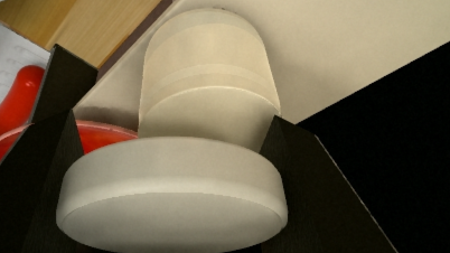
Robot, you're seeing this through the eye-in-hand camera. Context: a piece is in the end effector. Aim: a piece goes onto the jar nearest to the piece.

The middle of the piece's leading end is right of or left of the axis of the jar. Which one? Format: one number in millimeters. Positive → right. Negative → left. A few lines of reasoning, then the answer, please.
Leading end at [173, 192], jar at [210, 141]
Gap along the axis ≈ 19.0 mm
Pushed straight on, it lands at [174, 125]
Its miss has a component of 35.5 px left
Scale that way ≈ 3.82 px/mm
Offset = 35.5 / 3.82 = 9.3 mm
So: -9.3
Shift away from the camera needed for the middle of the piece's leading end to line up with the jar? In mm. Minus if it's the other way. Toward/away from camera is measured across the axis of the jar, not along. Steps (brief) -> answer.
Leading end at [173, 192], jar at [210, 141]
Gap along the axis ≈ 19.0 mm
Pushed straight on, it lands at [174, 125]
Its miss has a component of 17.5 px towards the camera
Scale that way ≈ 2.4 px/mm
Offset = 17.5 / 2.4 = 7.3 mm
So: 7.3
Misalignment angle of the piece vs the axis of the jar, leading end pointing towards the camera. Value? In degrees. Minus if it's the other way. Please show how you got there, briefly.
If it were straight, the piece would be seen about 62° from end-on
It's seen about 67° from end-on
Its rear end leans 67 - 62 = 5° away from the camera, so its leading end points towards the camera
So: 5
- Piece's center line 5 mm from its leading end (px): [173, 214]
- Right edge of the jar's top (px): [284, 139]
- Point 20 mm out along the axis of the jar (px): [215, 210]
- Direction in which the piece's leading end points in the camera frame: [-0.02, -0.84, 0.54]
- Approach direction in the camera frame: [-0.01, -0.78, 0.62]
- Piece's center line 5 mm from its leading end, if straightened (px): [173, 213]
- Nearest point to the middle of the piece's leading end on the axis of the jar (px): [215, 206]
